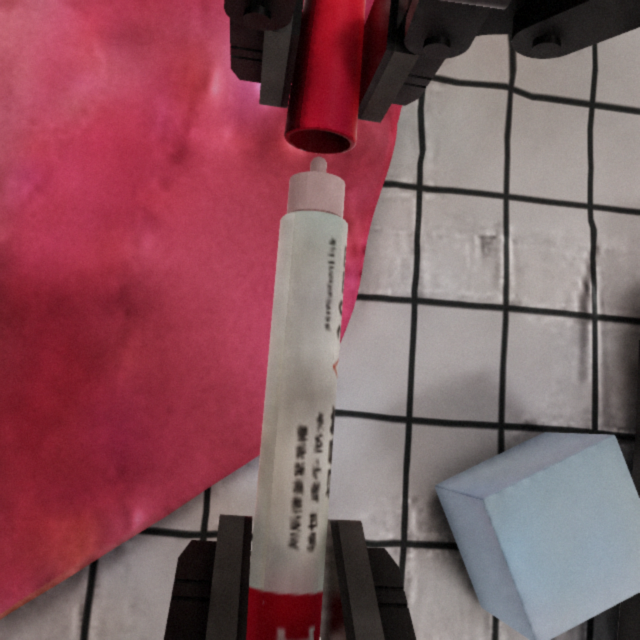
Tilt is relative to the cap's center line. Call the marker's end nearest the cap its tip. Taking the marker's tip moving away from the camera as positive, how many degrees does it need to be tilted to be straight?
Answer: -3.7°

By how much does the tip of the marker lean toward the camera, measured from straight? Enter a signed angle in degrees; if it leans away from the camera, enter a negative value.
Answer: -3.7°

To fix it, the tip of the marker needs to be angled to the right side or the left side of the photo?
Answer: It needs to be angled to the right side.

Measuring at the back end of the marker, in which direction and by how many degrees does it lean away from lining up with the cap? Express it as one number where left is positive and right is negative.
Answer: -1.6°

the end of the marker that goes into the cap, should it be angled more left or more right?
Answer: right
